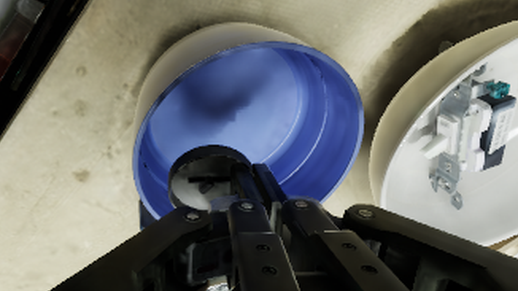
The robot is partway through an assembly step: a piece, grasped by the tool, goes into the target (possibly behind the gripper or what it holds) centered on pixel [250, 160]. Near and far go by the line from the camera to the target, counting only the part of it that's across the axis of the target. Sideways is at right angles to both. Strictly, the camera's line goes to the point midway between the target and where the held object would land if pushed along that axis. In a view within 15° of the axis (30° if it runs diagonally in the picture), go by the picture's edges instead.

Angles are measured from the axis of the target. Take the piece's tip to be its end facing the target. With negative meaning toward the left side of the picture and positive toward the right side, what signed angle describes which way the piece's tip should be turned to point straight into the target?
-9°

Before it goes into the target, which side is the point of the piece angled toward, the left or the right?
It's angled toward the right.

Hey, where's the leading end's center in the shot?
[210, 178]

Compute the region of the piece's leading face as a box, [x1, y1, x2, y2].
[167, 143, 253, 209]

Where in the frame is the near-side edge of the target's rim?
[209, 63]

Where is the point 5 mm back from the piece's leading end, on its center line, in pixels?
[211, 186]

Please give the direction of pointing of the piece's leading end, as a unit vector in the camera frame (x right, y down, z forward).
[-0.01, -0.64, 0.77]

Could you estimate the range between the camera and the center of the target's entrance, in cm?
17.8 cm

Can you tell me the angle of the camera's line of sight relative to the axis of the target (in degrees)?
40

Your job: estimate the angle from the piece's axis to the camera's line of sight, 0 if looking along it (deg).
41

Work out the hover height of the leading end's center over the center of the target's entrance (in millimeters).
5.6

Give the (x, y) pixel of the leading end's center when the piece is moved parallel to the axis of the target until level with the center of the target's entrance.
[207, 171]

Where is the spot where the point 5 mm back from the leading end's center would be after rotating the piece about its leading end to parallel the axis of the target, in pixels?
[213, 185]
